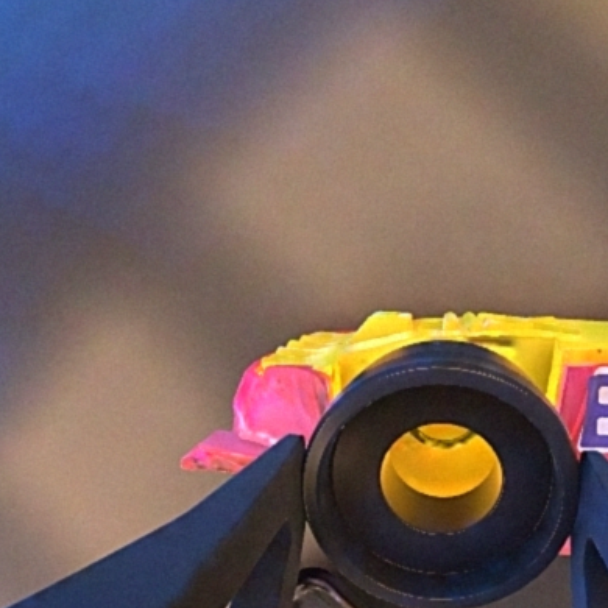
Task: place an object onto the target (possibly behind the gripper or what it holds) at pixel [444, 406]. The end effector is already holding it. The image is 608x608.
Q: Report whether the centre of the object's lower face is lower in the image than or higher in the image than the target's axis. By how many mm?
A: Lower, 4.6 mm
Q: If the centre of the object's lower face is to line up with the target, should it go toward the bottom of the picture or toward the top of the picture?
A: Up
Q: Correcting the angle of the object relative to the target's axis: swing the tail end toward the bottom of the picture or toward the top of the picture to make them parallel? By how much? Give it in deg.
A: Up, 6°
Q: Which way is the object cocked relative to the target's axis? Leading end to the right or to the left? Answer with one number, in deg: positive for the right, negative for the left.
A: +2
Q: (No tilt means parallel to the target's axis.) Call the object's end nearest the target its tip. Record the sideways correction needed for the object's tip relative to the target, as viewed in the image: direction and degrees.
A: Left, 2°
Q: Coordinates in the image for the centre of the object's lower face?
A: (443, 447)
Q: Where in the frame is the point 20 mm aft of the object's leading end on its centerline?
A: (440, 492)
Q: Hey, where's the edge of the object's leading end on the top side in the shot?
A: (443, 338)
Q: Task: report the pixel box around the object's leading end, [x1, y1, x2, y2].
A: [331, 338, 554, 543]
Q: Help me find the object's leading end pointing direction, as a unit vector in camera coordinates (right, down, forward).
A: [0.05, -0.16, 0.99]
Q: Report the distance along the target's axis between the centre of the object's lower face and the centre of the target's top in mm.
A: Hard to tell from nearly end-on: about 5 to 20 mm. A side view would settle it.
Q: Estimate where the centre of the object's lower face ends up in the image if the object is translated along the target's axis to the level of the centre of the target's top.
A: (442, 427)
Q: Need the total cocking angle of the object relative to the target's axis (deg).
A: 6°
